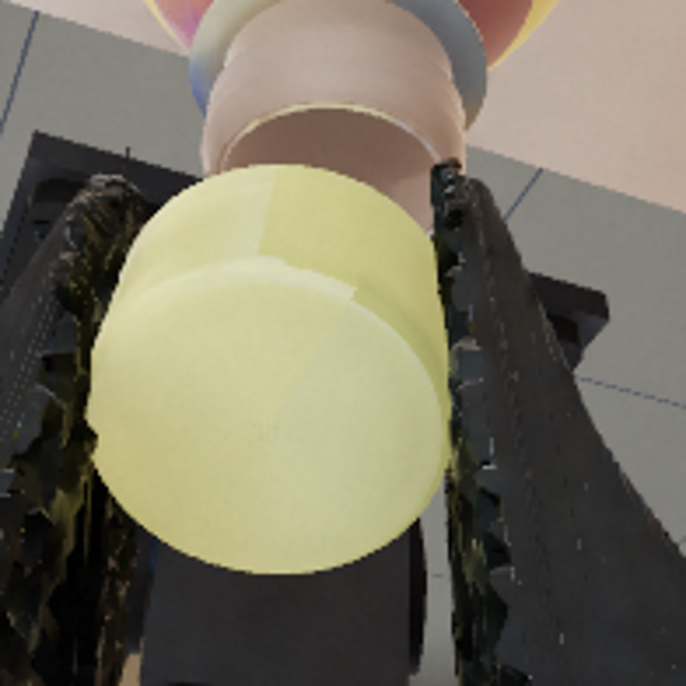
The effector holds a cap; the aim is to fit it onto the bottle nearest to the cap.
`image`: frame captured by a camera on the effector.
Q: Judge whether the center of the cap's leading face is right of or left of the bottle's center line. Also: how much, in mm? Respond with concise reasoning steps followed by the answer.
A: Leading end at (287,315), bottle at (331,186)
Gap along the axis ≈ 16.7 mm
Pushed straight on, it lands at (299,179)
Its miss has a component of 32.6 px left
Scale that way ≈ 9.97 px/mm
Offset = 32.6 / 9.97 = 3.3 mm
Final answer: 3.3 mm left

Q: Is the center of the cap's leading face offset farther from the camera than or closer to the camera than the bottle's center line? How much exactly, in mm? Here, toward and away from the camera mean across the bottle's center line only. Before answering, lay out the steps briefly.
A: Leading end at (287,315), bottle at (331,186)
Gap along the axis ≈ 16.7 mm
Pushed straight on, it lands at (299,179)
Its miss has a component of 5.0 px closer to the camera
Scale that way ≈ 6.79 px/mm
Offset = 5.0 / 6.79 = 0.7 mm
Final answer: 0.7 mm closer

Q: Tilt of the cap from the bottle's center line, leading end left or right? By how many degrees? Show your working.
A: Leading end at (287,315)
10 mm back along its center line: (274,381)
If it were straight, that would be at (279,412)
The difference has a component of 6.3 px left
At about 11.94 px/mm, that's 6.3 / 11.94 = 0.5 mm
Its rear end leans asin(0.5 / 10) = 3° that way, so its leading end points right
Final answer: 3 degrees right

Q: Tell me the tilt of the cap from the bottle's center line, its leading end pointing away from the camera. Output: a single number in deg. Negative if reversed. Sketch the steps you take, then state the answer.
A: If it were straight, the cap would be seen about 53° from end-on
It's seen about 33° from end-on
Its rear end leans 53 - 33 = 20° closer to the camera, so its leading end points farther from the camera
Final answer: +20

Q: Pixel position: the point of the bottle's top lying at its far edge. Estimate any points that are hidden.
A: (324,266)
